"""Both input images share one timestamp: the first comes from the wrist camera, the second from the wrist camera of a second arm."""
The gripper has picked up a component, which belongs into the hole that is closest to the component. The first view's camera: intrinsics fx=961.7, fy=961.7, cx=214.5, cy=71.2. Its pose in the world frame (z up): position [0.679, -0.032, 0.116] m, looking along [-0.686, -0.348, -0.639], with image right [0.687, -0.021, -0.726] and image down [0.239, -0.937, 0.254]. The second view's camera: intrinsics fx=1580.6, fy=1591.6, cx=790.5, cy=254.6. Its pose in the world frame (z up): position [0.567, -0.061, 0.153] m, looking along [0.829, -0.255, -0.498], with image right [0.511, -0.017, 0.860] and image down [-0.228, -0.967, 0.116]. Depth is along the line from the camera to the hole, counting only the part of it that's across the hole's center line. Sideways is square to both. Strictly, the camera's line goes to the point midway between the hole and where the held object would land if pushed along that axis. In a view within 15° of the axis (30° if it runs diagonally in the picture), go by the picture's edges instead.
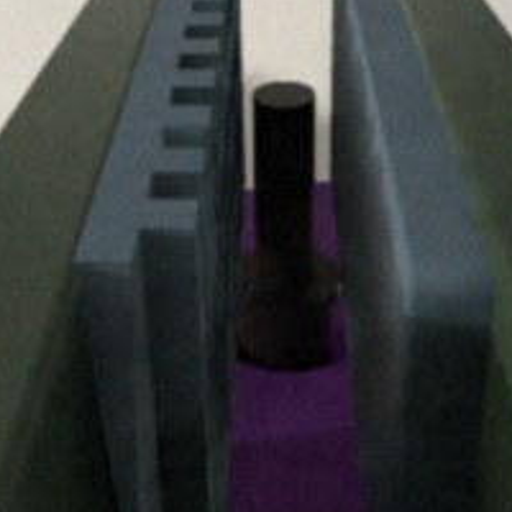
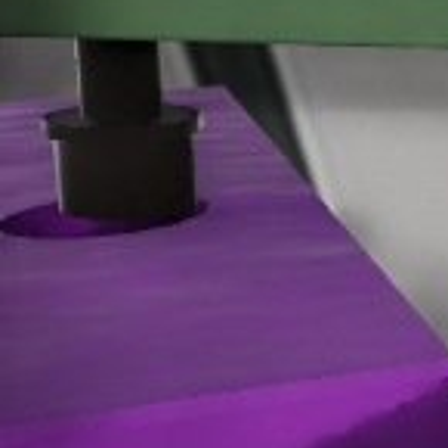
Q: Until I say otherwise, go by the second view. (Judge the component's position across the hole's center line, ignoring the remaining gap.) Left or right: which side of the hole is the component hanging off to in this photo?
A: right
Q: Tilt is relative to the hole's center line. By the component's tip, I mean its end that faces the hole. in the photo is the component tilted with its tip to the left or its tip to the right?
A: left
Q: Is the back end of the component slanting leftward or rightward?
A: It slants rightward.
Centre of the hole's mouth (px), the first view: (286,326)
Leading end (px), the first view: (285,332)
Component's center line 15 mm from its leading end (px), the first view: (284,182)
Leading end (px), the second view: (129,205)
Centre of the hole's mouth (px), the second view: (105,214)
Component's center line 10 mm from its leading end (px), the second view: (118,52)
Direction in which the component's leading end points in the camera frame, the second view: [-0.03, 0.97, 0.25]
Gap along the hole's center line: 0.1 cm
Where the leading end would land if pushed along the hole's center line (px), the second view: (130,213)
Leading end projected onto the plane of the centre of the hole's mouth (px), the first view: (285,337)
